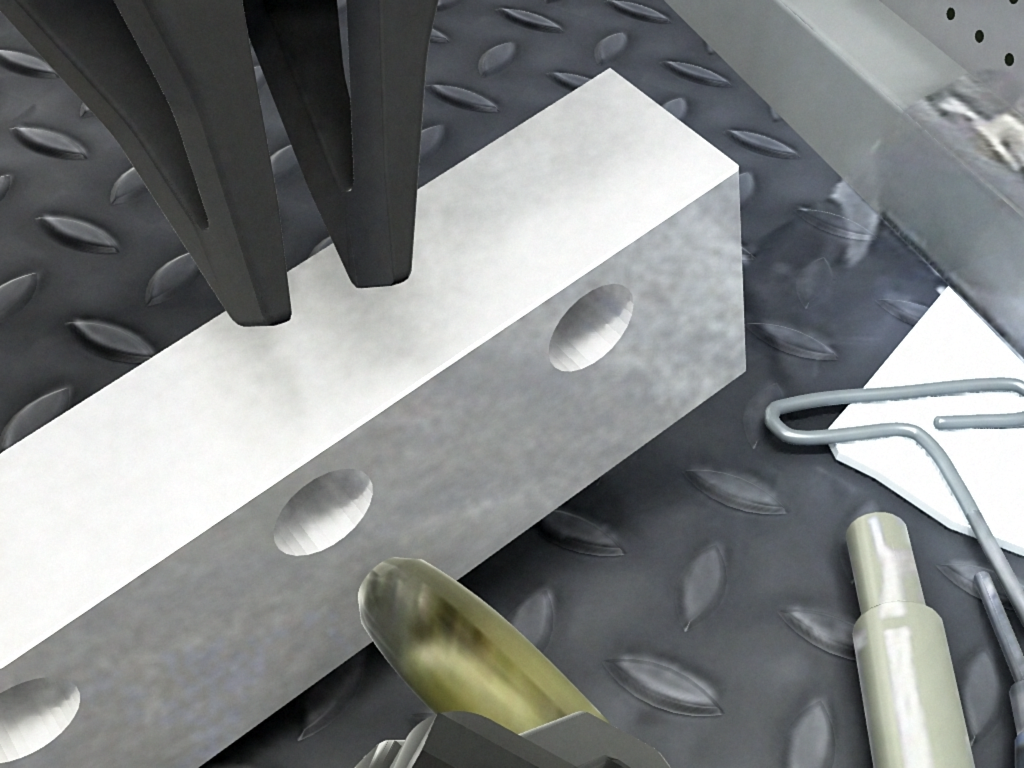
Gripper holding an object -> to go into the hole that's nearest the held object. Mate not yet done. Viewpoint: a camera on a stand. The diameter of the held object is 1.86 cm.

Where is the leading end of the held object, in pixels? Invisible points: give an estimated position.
x=380, y=581
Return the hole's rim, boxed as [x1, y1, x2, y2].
[273, 468, 372, 555]
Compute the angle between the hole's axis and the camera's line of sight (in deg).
55°
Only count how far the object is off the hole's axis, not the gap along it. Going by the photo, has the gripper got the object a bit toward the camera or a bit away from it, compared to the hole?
A bit away from the camera, 4.7 mm.
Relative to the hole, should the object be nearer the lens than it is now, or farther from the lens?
Nearer
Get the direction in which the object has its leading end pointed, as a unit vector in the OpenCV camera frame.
[-0.69, -0.53, 0.49]
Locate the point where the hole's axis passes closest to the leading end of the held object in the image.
x=369, y=571
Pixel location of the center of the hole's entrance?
x=324, y=512
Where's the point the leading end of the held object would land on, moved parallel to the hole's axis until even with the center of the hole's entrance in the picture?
x=335, y=523
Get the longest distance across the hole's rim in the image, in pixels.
115 px
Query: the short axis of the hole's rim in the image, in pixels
65 px
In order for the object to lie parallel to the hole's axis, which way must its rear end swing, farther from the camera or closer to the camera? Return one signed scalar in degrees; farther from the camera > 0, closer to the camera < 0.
-3
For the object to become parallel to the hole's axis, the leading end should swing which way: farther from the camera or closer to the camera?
farther
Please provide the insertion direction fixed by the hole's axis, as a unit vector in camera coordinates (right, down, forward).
[-0.58, -0.60, 0.55]
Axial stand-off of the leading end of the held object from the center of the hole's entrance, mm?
15.0 mm
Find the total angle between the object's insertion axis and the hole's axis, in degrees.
8°
